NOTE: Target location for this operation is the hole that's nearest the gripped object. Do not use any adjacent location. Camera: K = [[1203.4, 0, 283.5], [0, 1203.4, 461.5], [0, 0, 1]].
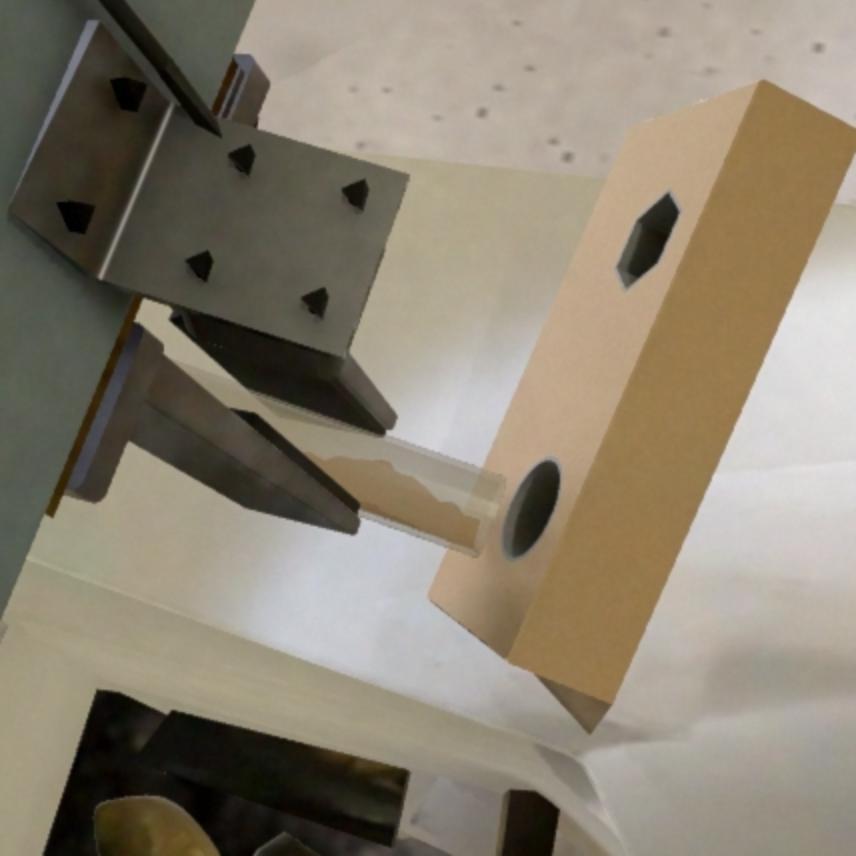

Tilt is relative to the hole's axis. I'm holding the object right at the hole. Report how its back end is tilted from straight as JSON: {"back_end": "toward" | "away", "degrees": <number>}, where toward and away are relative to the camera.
{"back_end": "away", "degrees": 14}

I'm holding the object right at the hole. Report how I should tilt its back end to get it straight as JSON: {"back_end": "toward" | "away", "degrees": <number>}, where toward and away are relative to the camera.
{"back_end": "toward", "degrees": 14}

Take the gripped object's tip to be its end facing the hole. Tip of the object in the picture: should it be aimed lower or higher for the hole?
lower

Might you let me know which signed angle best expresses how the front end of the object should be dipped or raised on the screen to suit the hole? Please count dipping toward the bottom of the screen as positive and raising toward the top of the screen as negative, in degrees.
+4°

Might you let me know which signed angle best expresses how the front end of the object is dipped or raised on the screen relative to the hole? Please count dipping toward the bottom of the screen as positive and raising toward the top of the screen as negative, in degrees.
-4°

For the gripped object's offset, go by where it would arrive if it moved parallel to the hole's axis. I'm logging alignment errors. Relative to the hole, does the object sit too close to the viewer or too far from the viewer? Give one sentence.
It sits too far from the viewer.

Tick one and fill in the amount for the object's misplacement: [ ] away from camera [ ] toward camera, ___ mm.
Away from camera, 9.5 mm

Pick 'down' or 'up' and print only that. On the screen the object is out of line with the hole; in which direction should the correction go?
up

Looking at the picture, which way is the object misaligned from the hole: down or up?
Down
